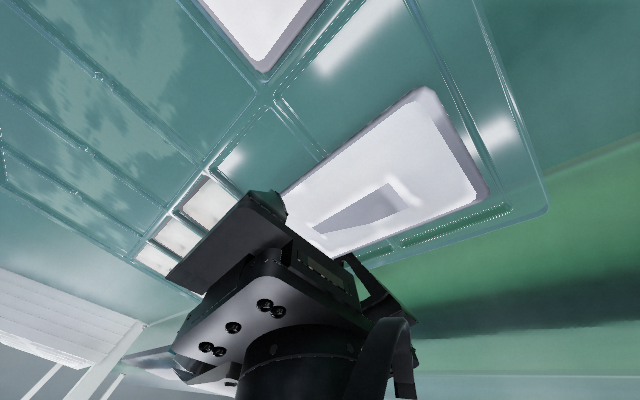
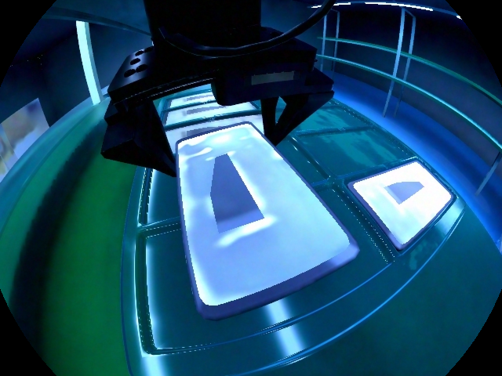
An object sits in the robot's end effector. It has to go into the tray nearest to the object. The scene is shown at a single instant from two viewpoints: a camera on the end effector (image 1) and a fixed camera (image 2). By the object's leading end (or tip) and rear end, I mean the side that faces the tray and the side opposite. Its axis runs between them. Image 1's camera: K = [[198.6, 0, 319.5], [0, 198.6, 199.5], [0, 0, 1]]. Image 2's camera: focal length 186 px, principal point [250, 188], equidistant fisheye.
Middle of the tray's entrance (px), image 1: [343, 187]
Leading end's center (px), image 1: [341, 210]
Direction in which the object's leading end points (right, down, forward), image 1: [0.16, -0.65, 0.74]
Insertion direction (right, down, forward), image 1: [0.19, -0.59, 0.79]
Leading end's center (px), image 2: [235, 179]
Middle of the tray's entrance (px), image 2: [243, 204]
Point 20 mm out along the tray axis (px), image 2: [242, 186]
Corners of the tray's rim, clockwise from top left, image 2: [150, 162], [287, 135], [393, 262], [148, 352]
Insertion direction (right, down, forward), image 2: [0.01, 0.72, 0.69]
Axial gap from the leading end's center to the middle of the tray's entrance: 26 mm
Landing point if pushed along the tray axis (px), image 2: [237, 203]
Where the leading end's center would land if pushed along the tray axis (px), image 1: [344, 192]
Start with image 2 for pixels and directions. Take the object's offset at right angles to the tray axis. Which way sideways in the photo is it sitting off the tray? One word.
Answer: left
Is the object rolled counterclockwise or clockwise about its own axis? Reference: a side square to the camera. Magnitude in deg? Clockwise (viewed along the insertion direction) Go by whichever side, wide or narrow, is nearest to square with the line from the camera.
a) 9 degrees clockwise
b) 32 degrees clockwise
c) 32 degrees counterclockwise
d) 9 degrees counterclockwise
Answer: d
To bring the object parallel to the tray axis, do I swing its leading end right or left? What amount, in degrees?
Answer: 5 degrees left
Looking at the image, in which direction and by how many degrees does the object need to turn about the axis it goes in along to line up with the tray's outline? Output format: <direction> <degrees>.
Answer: clockwise 2
